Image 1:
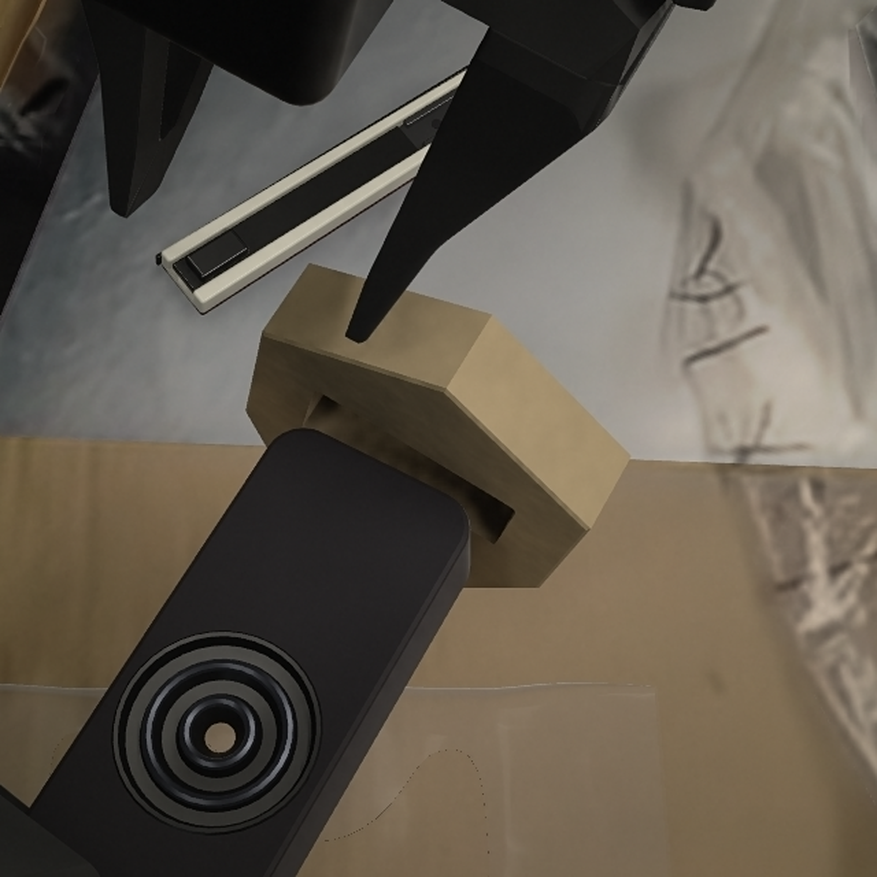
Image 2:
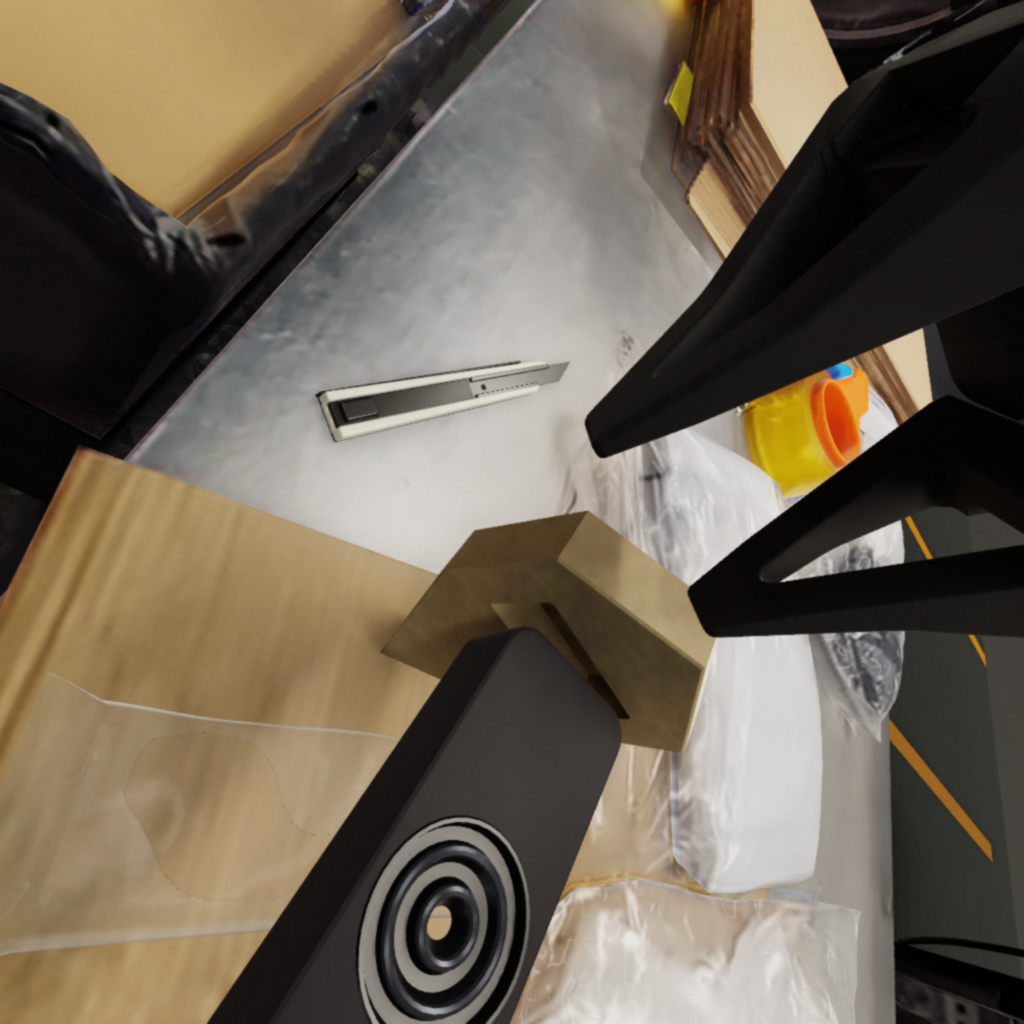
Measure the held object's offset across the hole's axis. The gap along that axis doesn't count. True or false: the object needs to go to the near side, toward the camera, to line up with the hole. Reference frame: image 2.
False

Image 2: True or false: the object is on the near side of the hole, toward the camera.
True

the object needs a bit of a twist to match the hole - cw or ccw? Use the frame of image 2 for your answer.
cw

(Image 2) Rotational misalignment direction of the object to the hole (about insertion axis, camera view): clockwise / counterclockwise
counterclockwise

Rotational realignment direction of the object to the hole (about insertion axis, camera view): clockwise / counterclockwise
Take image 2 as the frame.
clockwise
